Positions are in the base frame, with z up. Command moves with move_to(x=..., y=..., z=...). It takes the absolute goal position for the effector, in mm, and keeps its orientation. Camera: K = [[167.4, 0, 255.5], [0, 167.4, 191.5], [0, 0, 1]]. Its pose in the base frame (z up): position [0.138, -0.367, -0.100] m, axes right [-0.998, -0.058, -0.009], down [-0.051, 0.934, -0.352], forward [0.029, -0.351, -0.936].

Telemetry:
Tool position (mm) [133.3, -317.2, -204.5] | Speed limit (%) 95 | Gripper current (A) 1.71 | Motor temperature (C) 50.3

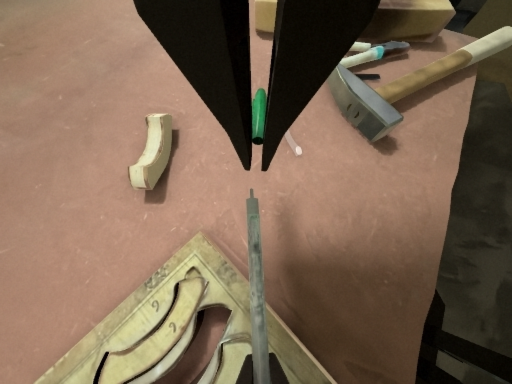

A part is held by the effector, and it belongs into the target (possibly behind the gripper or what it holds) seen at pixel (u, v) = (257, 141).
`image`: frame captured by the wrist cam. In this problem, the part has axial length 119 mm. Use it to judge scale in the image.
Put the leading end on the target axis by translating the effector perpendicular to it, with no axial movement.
move_to(x=131.2, y=-317.2, z=-202.9)

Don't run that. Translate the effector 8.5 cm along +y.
move_to(x=133.3, y=-232.2, z=-204.5)

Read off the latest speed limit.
95%
